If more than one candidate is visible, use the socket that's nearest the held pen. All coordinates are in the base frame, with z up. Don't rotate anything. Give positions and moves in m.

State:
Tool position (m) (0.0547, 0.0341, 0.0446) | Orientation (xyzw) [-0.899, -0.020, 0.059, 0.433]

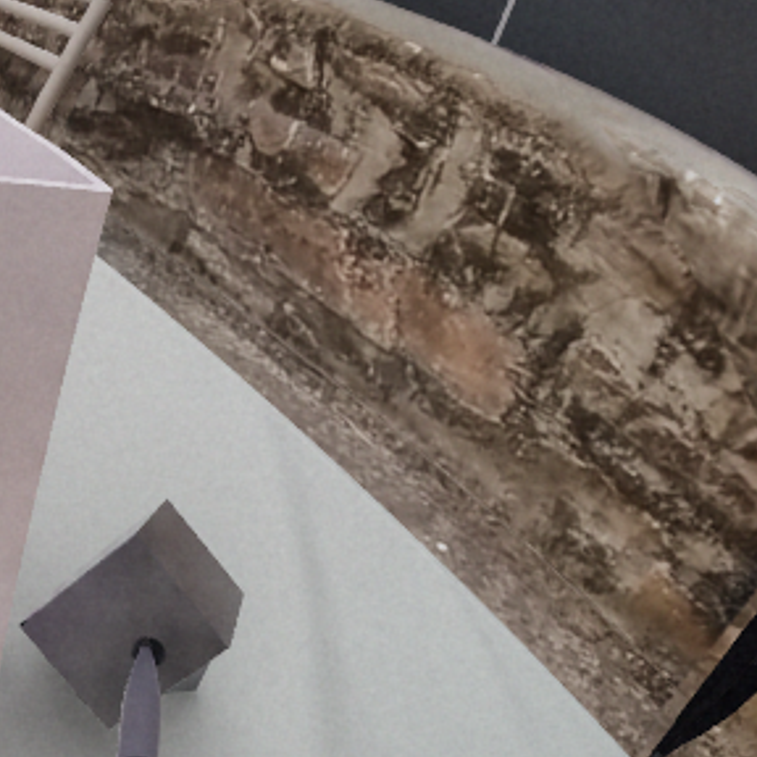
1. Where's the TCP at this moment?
(0.0547, 0.0341, 0.0446)
